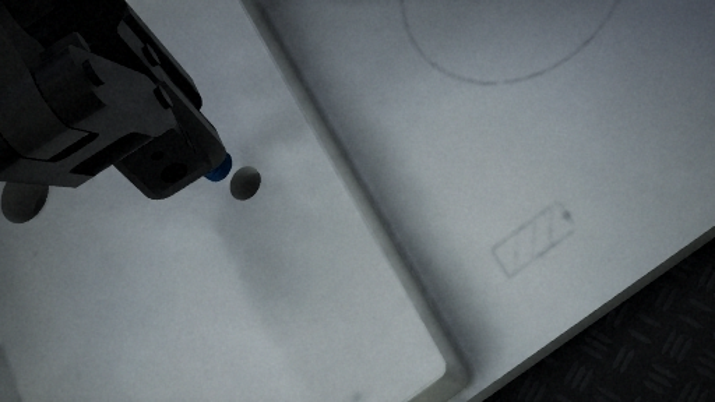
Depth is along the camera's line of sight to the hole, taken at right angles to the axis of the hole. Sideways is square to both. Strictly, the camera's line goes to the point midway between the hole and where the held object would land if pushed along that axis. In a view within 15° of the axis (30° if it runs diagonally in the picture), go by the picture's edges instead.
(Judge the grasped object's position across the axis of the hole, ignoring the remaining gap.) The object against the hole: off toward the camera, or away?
away
